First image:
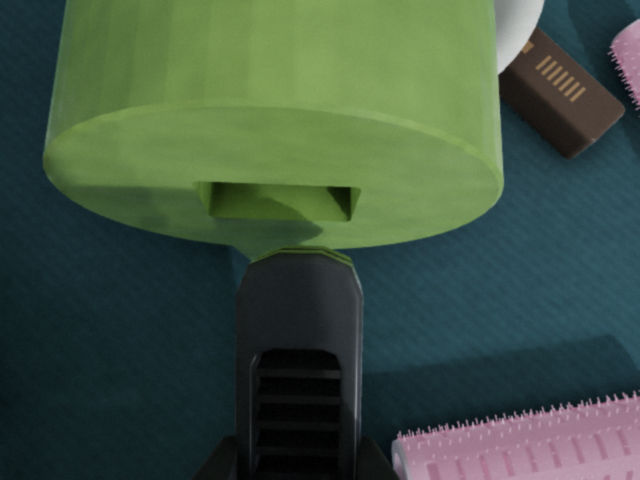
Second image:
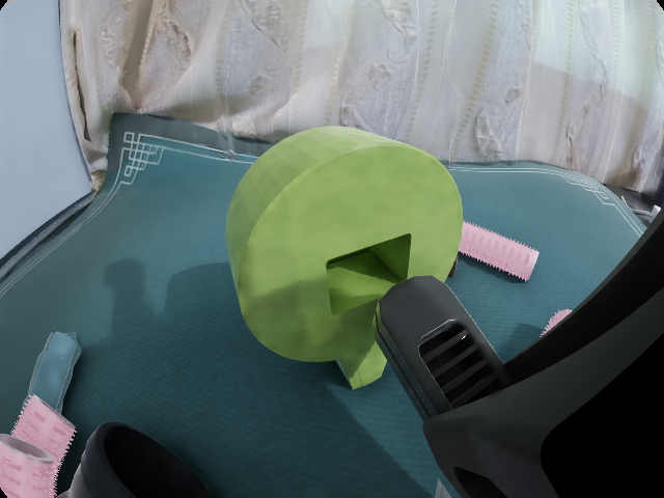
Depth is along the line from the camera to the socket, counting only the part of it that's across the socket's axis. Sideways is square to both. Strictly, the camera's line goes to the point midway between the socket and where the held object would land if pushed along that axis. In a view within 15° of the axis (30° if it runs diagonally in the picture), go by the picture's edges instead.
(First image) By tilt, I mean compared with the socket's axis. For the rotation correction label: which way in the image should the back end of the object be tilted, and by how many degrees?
Left, 2°
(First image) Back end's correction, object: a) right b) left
b
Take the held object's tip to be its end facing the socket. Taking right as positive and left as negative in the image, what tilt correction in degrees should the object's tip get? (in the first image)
2°
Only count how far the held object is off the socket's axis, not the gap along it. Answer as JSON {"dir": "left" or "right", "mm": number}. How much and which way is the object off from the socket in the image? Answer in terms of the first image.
{"dir": "right", "mm": 4.4}
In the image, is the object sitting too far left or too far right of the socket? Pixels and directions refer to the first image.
Right
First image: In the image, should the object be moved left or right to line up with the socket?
Left
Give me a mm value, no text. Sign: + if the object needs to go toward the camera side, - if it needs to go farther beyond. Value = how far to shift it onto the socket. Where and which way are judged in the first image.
3.3
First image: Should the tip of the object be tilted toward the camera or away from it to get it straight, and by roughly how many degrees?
Away from the camera, 18°
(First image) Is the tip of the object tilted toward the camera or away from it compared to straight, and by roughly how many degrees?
Toward the camera, 18°
